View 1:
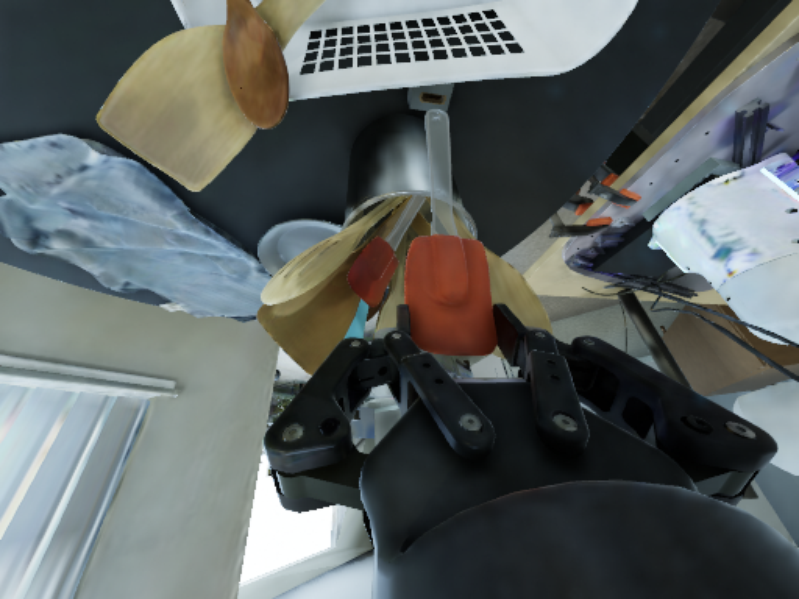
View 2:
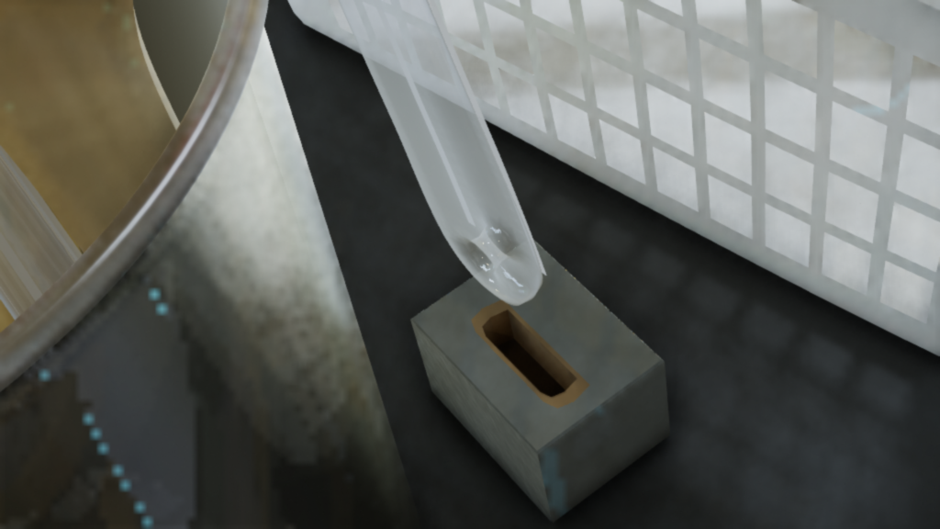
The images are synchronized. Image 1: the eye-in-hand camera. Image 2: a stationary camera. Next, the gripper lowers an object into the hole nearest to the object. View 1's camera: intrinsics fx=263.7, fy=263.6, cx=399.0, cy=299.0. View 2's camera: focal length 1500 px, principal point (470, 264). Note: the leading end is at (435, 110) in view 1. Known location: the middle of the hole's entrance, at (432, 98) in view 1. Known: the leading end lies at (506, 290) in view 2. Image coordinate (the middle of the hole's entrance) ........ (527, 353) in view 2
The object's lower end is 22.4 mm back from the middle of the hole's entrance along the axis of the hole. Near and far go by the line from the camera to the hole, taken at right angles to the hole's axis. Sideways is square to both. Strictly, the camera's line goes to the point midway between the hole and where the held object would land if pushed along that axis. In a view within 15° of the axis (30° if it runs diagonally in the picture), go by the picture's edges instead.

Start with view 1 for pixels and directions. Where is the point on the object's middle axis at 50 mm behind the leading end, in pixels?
(438, 141)

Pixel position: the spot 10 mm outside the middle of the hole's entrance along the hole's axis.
(434, 103)

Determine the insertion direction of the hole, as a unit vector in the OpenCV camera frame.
[-0.08, -0.85, 0.52]

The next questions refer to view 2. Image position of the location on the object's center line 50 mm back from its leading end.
(428, 101)

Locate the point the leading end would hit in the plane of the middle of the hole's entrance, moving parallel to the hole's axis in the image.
(521, 360)

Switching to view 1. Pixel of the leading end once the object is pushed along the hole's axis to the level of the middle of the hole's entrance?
(432, 100)

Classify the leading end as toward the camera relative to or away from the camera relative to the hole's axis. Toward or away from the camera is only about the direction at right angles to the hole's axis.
Away

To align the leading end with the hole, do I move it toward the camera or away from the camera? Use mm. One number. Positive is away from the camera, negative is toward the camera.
-2

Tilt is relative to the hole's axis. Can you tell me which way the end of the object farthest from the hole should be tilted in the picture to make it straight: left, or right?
Right

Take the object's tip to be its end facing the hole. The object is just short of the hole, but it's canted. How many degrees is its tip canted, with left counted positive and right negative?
-7°

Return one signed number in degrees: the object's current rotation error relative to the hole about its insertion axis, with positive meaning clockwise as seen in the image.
-6

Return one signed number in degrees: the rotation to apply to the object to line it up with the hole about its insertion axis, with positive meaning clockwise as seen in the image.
6

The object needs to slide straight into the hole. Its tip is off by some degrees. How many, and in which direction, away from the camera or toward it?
2 degrees, toward the camera.

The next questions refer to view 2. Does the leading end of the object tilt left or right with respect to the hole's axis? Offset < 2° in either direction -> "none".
Right

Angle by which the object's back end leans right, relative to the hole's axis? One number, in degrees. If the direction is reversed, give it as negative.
-7
